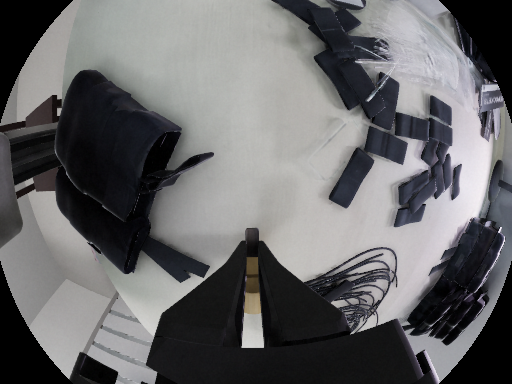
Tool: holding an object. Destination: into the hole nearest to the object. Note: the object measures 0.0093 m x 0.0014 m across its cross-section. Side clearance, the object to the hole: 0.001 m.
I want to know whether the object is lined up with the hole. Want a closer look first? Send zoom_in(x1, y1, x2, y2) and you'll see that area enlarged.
zoom_in(210, 200, 310, 300)
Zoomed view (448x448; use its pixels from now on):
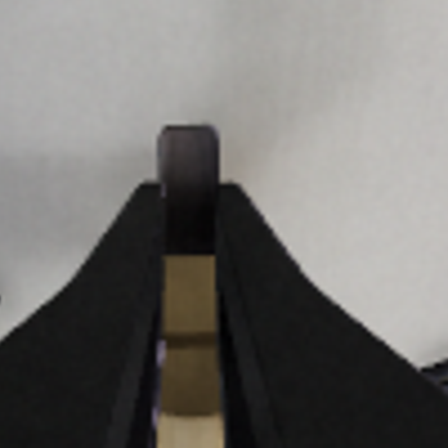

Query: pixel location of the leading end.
[189, 254]

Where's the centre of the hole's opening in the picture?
[192, 340]

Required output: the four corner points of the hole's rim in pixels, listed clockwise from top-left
[158, 333], [226, 332], [227, 346], [158, 348]

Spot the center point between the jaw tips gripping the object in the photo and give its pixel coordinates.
[189, 214]

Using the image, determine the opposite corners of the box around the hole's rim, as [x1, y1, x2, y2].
[158, 332, 227, 348]

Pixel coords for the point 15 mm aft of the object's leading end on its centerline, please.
[187, 160]

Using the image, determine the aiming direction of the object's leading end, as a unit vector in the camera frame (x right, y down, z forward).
[0.01, 0.99, 0.14]

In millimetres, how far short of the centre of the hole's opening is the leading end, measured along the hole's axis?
22 mm

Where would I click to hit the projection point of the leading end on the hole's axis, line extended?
[190, 241]

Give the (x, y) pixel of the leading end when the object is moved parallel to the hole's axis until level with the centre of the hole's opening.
[192, 353]

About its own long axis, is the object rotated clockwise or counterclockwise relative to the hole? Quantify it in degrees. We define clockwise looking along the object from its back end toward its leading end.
3° clockwise

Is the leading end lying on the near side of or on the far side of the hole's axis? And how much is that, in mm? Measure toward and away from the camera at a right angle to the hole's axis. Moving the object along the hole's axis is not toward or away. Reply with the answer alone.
3 mm to the near side

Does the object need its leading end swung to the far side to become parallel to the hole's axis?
yes

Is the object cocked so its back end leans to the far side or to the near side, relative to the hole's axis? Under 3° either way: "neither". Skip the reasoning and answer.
far side
